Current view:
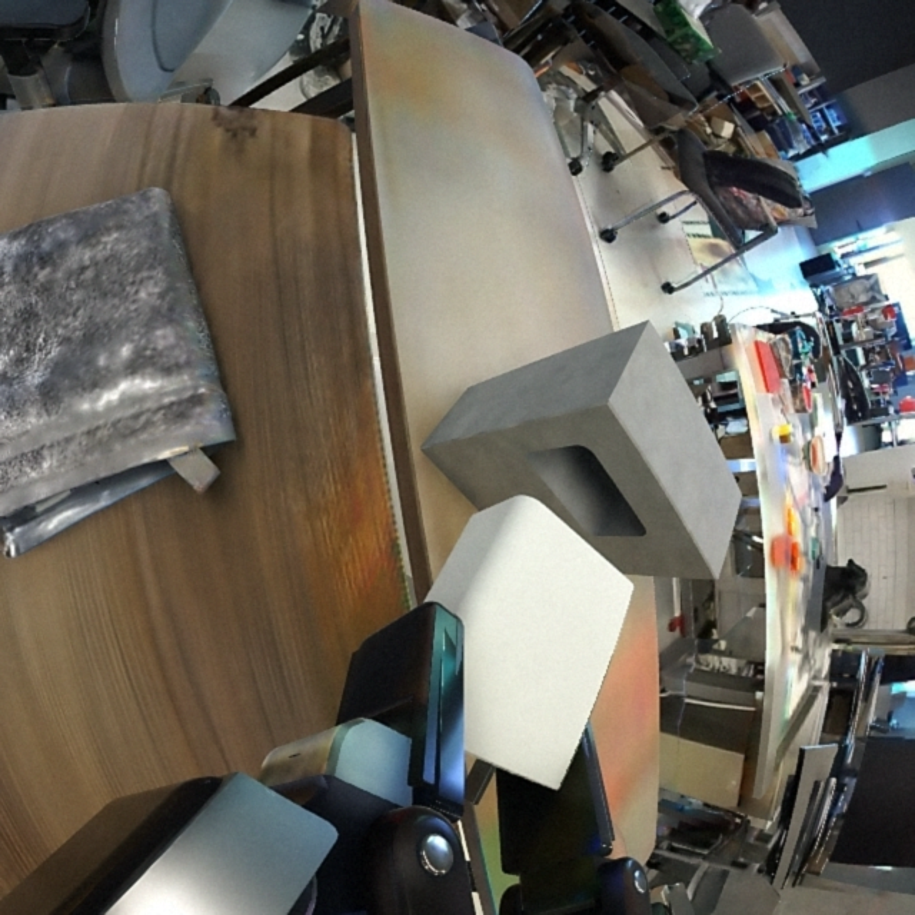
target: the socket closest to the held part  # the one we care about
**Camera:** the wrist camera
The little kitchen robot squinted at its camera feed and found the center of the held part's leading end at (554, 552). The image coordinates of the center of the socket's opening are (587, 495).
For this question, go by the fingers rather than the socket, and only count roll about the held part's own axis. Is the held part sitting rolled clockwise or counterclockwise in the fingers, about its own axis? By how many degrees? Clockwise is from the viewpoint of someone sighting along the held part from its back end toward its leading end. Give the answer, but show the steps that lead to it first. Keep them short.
Across its leading end, its midline runs from (493, 503) to (606, 593)
Square in the fingers, that would run from (503, 500) to (596, 594)
So it's rolled about 10° counterclockwise
Answer: Counterclockwise, 10°
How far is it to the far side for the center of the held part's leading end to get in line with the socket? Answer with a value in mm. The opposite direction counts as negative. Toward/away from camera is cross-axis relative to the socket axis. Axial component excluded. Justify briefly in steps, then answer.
Leading end at (554, 552), socket at (587, 495)
Gap along the axis ≈ 30.3 mm
Pushed straight in, it lands at (605, 456)
Its miss has a component of 42.5 px to the near side
Scale that way ≈ 2.01 px/mm
Offset = 42.5 / 2.01 = 21.1 mm
Answer: 21.1
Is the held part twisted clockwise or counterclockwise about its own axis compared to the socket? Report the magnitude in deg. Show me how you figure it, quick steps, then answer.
Across its leading end, its midline runs from (493, 503) to (606, 593)
Matched to the socket, that would run from (504, 500) to (595, 594)
So it's rolled about 11° counterclockwise
Answer: Counterclockwise, 11°
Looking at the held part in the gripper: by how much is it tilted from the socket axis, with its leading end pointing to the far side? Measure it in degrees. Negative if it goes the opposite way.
4
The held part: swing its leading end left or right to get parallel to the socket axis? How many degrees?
Right, 6°
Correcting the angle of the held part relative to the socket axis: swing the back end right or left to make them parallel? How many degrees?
Left, 6°
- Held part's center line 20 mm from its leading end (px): (521, 629)
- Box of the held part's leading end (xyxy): [466, 488, 643, 598]
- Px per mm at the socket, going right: 3.3
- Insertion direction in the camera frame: [0.53, -0.71, 0.45]
